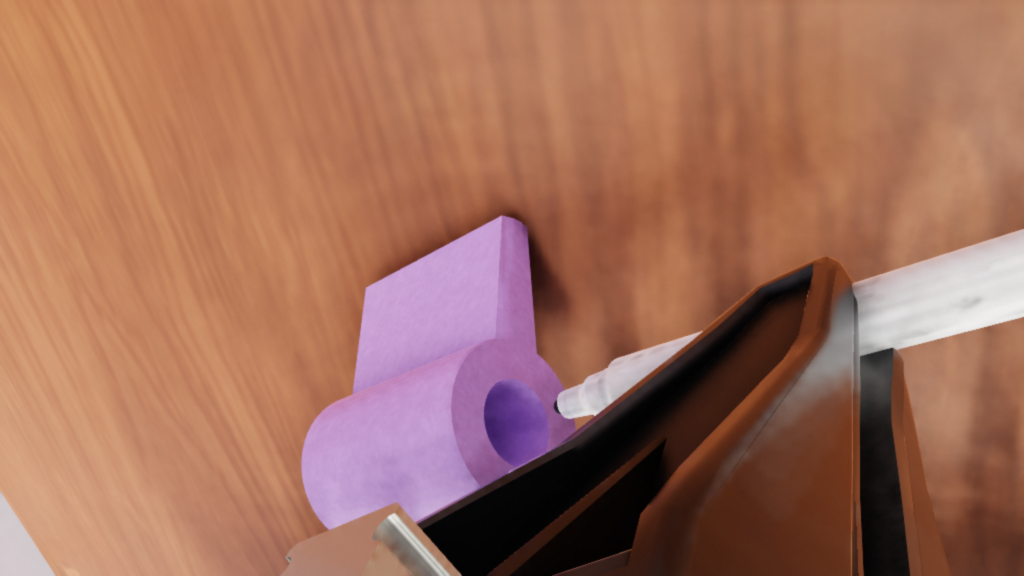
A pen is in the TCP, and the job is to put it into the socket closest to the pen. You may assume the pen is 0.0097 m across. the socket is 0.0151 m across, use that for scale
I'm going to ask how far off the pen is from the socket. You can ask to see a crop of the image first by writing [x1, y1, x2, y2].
[420, 280, 640, 500]
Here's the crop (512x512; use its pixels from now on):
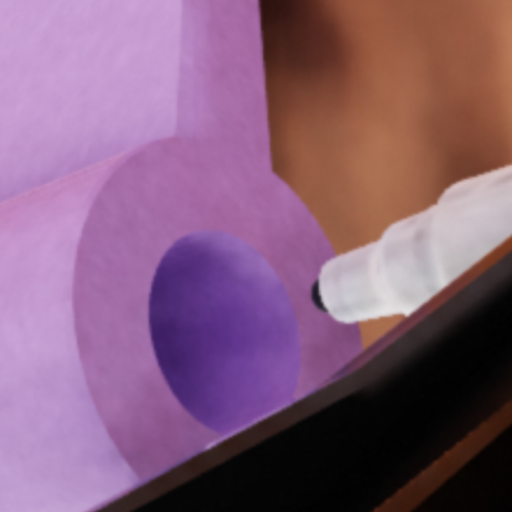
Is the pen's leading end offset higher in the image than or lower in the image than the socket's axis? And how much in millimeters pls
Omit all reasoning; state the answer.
Higher, 0.4 mm
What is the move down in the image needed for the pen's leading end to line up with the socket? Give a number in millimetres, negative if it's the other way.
0.4
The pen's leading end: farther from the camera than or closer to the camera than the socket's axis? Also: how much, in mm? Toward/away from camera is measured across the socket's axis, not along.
Farther, 5.1 mm
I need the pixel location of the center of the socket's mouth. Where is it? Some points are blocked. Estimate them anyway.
(226, 332)
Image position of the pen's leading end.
(316, 297)
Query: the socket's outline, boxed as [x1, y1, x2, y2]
[148, 229, 300, 436]
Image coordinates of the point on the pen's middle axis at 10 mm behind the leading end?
(420, 267)
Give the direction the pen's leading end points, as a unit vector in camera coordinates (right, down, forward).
[-0.69, 0.29, 0.66]
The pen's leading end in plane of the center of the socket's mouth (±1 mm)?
No
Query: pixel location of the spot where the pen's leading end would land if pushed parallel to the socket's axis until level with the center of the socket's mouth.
(271, 312)
